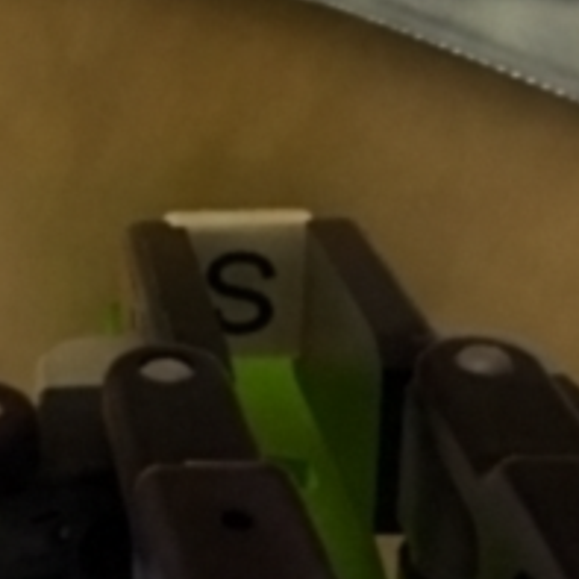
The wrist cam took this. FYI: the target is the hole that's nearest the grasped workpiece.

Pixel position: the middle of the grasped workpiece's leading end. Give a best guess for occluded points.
(233, 353)
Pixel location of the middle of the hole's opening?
(233, 466)
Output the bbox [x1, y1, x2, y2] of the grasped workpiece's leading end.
[157, 342, 311, 363]
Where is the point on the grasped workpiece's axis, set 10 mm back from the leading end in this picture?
(237, 281)
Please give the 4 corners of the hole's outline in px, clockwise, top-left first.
(150, 443), (311, 460), (319, 490), (151, 472)
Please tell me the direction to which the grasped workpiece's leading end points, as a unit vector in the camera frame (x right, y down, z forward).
[0.01, 0.95, 0.31]
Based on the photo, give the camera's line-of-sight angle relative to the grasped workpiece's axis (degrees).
62°
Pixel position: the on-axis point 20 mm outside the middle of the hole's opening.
(254, 324)
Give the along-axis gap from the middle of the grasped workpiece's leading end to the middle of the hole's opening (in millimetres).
12.5 mm
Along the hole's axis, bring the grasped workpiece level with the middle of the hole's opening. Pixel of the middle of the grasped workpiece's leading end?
(221, 438)
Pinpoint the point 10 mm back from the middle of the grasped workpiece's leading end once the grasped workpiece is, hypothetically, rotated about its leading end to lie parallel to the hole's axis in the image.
(243, 282)
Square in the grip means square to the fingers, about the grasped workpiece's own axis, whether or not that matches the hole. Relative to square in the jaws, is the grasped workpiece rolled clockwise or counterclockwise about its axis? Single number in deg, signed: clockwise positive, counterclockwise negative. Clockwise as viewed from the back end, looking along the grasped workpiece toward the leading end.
-1
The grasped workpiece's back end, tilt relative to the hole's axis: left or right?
left
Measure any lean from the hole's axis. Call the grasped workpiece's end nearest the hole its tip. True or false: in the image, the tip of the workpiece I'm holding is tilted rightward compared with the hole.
True
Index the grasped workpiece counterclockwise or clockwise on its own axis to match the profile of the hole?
clockwise
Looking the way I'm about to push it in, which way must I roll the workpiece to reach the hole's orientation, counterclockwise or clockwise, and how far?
Clockwise, 6°.
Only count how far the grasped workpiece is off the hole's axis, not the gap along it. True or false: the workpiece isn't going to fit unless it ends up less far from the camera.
True
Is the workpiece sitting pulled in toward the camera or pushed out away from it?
Pushed out away from the camera, 6.1 mm.
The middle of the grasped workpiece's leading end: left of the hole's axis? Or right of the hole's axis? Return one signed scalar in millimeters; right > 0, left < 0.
-2.0
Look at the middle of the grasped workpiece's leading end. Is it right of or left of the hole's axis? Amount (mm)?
left, 2.0 mm
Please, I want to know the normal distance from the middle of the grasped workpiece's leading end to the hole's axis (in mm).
6.4 mm
